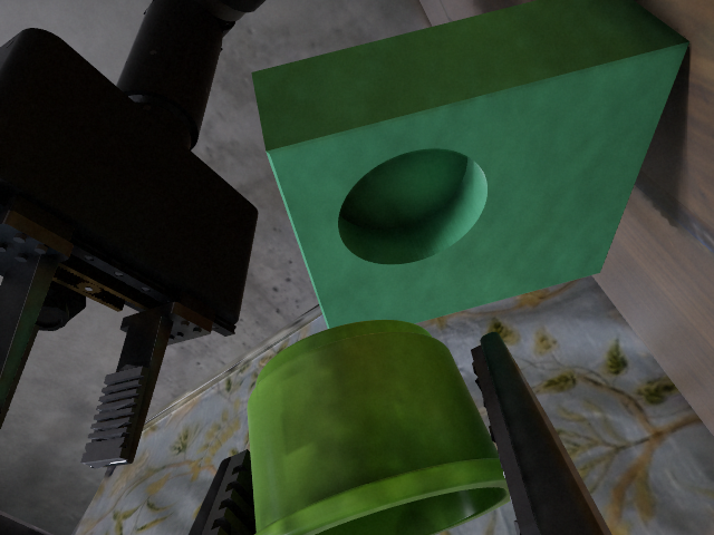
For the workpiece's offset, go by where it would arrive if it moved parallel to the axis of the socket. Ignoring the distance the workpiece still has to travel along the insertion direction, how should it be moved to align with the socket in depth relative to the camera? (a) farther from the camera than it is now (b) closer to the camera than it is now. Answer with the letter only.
a
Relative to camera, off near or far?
Near
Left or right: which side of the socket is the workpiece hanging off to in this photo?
left
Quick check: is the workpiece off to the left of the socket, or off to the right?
It's off to the left.
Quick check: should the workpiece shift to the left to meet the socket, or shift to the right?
It should shift to the right.
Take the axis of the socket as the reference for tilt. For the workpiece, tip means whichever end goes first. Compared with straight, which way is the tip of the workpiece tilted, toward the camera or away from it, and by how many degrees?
Toward the camera, 4.0°
